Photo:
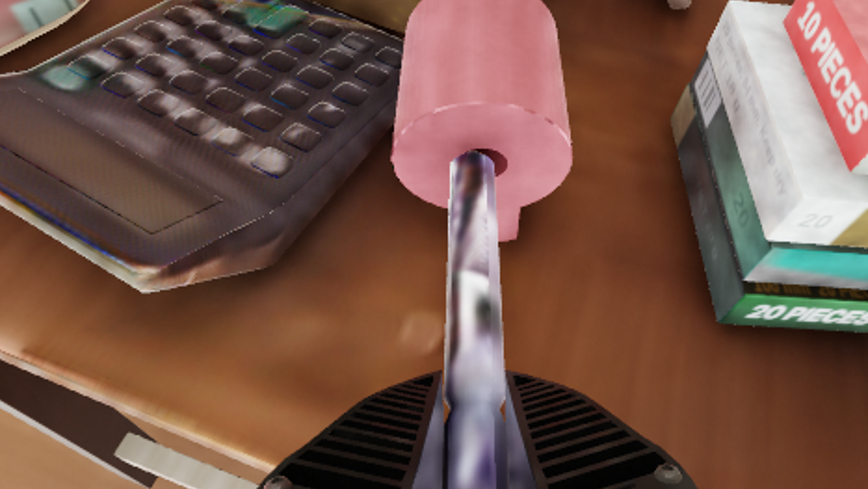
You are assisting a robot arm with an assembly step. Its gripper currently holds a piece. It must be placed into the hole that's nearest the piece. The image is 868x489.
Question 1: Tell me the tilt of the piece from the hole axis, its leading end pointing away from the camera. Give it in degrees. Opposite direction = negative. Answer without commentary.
1
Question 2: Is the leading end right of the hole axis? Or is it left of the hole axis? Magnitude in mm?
Left, 3.0 mm
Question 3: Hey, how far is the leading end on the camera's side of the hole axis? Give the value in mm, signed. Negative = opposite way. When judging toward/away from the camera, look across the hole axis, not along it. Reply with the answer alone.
4.5
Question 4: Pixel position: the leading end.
(472, 160)
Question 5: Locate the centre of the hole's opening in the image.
(482, 164)
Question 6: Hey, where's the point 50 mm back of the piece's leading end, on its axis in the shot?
(473, 320)
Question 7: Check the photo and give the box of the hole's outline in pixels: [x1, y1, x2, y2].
[456, 148, 507, 179]
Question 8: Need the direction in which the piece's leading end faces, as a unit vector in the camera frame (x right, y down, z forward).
[-0.02, -0.75, 0.66]
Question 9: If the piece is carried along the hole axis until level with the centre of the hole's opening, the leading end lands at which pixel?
(472, 155)
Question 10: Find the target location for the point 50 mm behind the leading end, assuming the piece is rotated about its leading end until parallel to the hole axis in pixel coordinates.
(471, 321)
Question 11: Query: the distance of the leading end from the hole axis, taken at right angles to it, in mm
5.4 mm
